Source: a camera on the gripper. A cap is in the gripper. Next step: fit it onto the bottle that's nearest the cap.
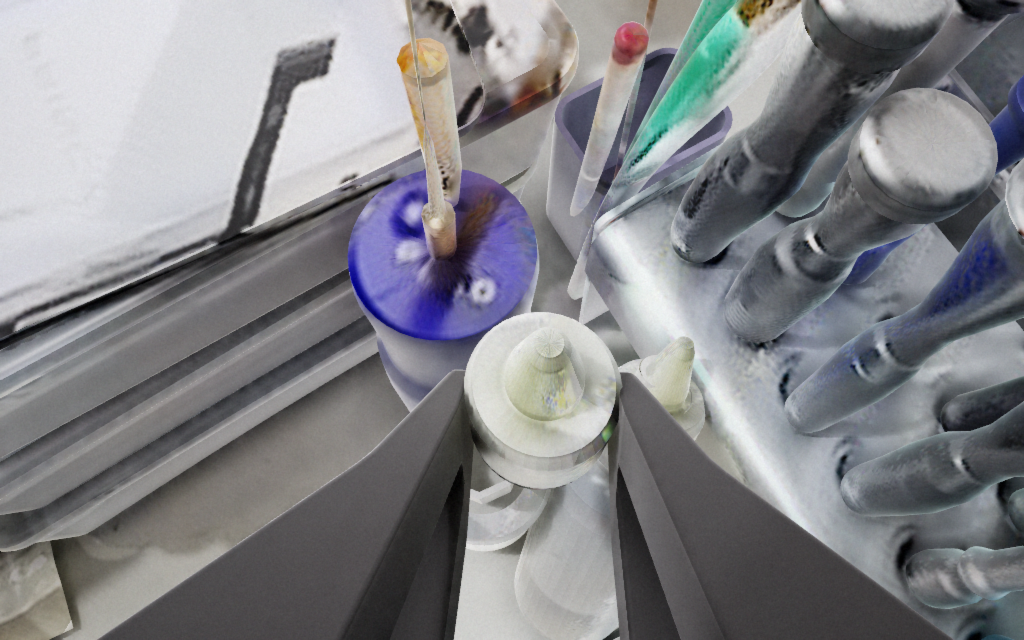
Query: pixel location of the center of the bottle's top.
[478, 455]

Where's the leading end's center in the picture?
[537, 420]

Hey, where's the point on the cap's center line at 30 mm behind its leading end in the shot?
[541, 363]

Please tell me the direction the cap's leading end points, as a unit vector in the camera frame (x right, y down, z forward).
[0.02, 0.37, 0.93]

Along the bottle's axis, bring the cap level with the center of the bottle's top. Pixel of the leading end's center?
[533, 449]

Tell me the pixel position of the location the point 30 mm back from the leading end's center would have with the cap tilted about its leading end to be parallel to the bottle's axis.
[544, 381]

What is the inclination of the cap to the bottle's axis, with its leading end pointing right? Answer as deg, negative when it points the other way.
0.6

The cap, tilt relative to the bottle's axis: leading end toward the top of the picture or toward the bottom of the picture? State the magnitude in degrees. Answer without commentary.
down, 4.5°

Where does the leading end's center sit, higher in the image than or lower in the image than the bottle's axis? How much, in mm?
higher, 1.1 mm

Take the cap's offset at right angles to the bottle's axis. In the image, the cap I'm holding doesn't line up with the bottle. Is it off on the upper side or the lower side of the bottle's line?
upper
